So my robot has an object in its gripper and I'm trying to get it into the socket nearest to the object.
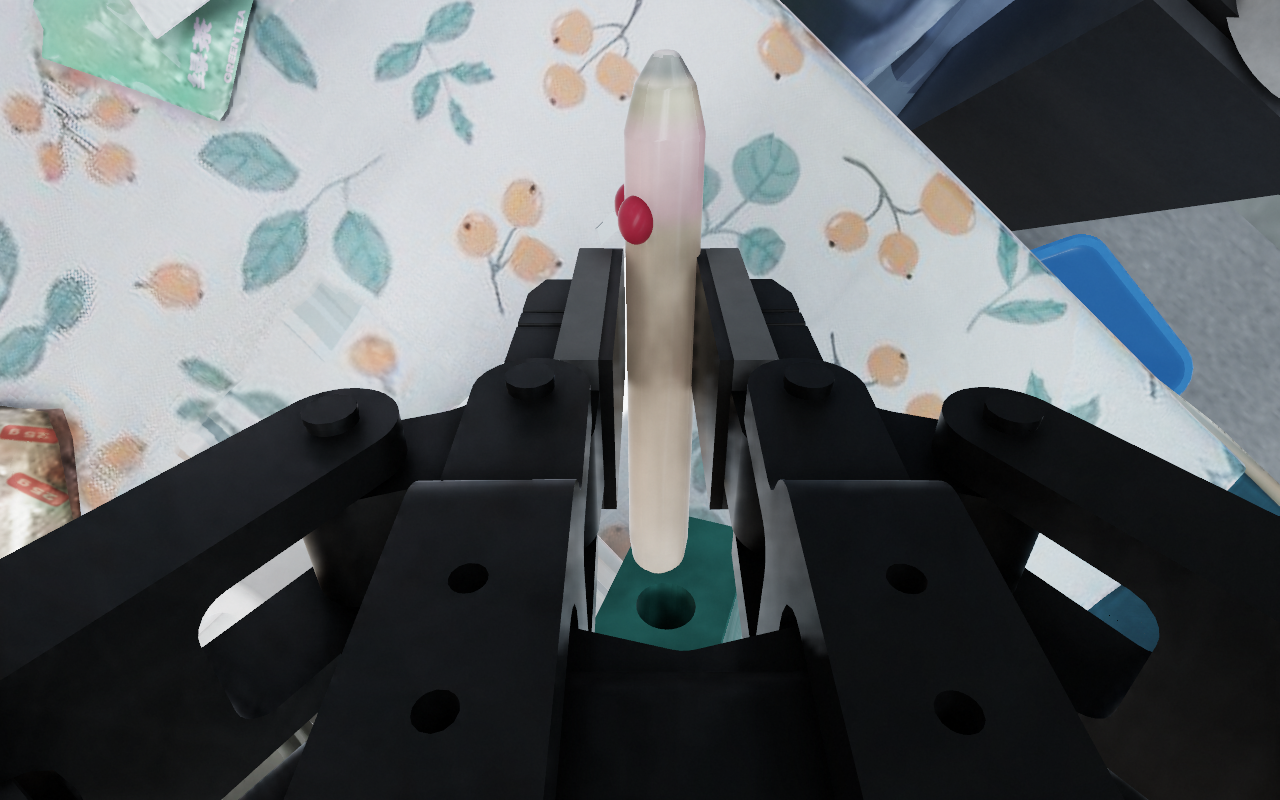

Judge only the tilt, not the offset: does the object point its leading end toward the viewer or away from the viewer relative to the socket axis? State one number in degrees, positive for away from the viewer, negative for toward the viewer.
0
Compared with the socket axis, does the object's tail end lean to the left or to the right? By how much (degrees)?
1° left
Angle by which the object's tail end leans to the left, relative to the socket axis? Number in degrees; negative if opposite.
1
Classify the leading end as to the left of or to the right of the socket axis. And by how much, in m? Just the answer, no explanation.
0.0018 m left
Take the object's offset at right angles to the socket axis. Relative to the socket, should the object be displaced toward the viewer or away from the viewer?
Away from the viewer
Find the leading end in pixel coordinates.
(658, 564)
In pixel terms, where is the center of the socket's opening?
(665, 605)
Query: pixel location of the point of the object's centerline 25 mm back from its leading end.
(659, 464)
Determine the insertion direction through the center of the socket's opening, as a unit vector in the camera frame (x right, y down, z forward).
[-0.01, 0.84, 0.54]
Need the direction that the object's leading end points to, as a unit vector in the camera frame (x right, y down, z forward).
[0.00, 0.84, 0.54]
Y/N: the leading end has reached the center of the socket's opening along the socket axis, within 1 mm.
No
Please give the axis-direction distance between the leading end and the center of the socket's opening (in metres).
0.0135
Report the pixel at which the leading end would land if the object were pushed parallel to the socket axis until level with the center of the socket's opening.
(656, 610)
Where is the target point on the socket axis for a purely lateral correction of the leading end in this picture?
(667, 559)
